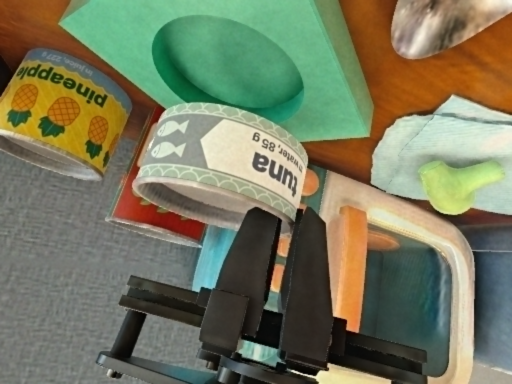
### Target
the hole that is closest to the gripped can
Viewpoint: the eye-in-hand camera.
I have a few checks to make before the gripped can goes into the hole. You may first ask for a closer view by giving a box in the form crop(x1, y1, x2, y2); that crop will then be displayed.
crop(30, 0, 340, 310)
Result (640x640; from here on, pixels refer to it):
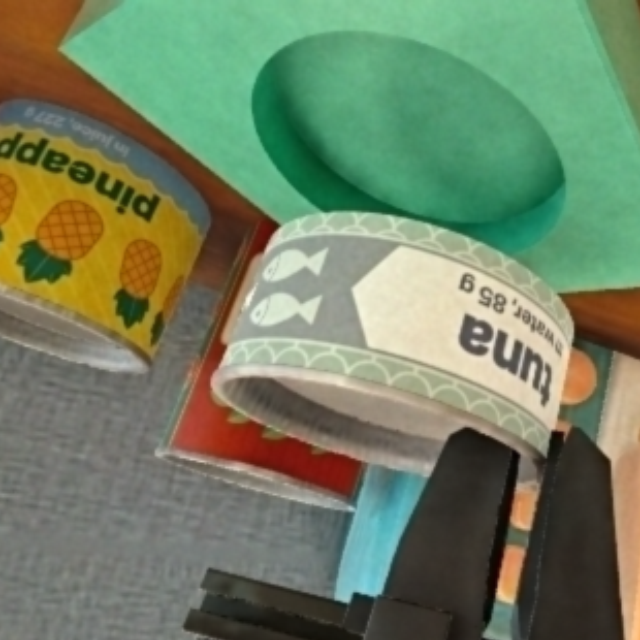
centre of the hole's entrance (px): (409, 172)
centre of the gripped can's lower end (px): (420, 306)
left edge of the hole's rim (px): (252, 115)
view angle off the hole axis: 55 deg
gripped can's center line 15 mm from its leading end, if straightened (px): (401, 371)
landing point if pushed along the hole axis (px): (451, 204)
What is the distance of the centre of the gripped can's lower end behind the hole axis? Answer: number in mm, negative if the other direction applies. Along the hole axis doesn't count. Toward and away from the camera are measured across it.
5.9
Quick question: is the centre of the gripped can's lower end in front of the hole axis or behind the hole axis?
behind
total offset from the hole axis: 12.2 mm
